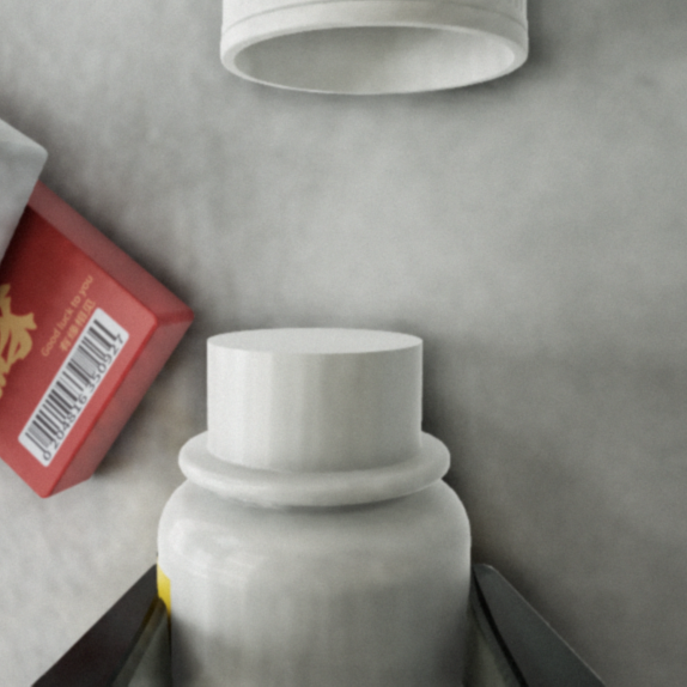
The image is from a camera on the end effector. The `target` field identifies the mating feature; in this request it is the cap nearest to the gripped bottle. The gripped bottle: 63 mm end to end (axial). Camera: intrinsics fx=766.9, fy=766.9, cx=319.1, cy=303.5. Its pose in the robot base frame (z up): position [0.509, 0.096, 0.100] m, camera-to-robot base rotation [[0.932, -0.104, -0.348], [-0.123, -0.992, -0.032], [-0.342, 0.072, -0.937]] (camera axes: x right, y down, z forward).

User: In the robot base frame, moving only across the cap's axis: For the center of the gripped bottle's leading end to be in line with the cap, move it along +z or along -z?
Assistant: +z

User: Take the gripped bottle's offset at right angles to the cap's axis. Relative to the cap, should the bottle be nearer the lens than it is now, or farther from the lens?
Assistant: Nearer

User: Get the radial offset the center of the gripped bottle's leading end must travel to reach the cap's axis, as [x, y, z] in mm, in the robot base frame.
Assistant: [7.1, -1.0, 1.7]

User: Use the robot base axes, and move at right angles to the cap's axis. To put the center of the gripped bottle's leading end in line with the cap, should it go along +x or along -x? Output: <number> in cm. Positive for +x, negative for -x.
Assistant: 0.71

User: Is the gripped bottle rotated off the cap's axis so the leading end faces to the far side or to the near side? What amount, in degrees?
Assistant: 0°

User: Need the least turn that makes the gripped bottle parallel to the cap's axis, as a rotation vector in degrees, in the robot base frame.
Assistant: [0, 0, 0]

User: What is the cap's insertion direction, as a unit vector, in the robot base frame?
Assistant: [0.13, 0.99, 0.00]
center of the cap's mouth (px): (372, 65)
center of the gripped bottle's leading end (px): (314, 339)
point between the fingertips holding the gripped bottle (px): (315, 609)
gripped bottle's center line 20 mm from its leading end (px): (314, 507)
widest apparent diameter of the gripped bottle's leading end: 215 px
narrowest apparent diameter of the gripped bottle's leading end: 26 px
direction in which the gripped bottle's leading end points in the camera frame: [0.00, -1.00, -0.07]
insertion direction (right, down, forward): [0.00, -1.00, -0.08]
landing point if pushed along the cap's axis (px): (315, 73)
